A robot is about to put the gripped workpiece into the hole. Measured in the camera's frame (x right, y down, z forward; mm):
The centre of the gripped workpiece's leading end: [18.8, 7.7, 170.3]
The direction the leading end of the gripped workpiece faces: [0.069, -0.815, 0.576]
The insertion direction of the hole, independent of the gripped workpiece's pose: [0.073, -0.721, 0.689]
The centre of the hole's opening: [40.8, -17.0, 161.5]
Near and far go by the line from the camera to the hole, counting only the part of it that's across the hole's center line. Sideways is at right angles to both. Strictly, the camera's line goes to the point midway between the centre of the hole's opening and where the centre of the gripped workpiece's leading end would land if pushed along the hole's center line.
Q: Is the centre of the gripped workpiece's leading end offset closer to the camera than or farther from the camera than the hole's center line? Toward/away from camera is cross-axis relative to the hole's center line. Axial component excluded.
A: Farther
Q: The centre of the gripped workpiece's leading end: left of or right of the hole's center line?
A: Left
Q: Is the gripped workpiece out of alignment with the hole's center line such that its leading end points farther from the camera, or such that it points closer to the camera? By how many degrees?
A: 8 degrees closer
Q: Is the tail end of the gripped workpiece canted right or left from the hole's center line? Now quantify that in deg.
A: 1 degree left
